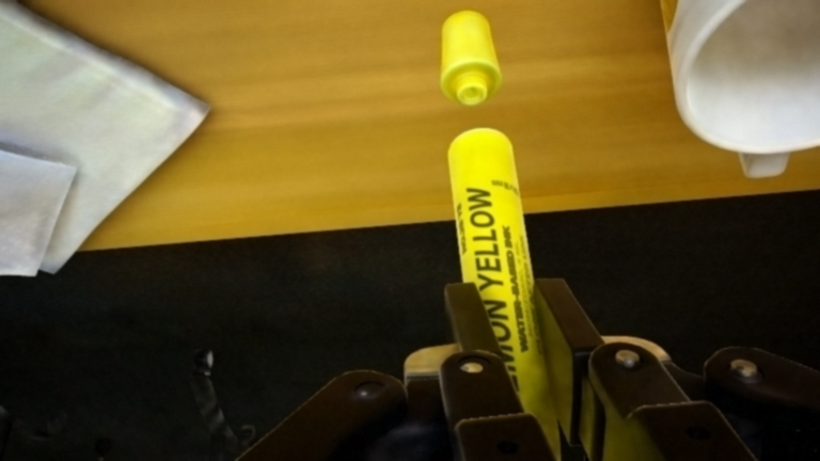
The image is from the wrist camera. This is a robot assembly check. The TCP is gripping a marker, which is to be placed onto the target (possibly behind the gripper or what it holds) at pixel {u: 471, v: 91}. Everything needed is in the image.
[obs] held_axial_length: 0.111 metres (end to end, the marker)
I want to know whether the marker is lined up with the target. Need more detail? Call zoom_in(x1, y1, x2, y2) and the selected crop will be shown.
zoom_in(380, 70, 590, 280)
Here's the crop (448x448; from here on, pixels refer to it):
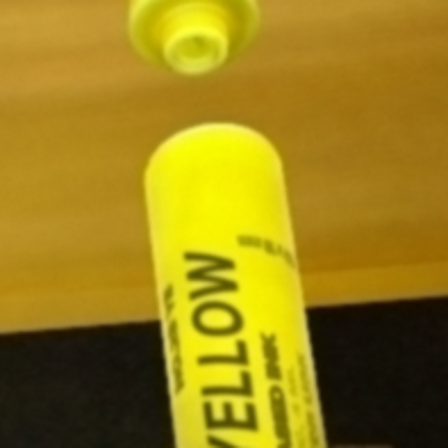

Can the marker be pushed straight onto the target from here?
No. Move the marker 1.6 mm toward the camera. Then push it straight on.
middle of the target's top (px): (195, 44)
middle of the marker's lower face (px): (211, 167)
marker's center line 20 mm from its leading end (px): (228, 285)
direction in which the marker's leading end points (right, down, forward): [-0.05, -0.81, 0.58]
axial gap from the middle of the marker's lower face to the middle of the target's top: 21.5 mm
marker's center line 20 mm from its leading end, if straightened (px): (223, 286)
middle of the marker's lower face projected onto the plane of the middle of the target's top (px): (199, 52)
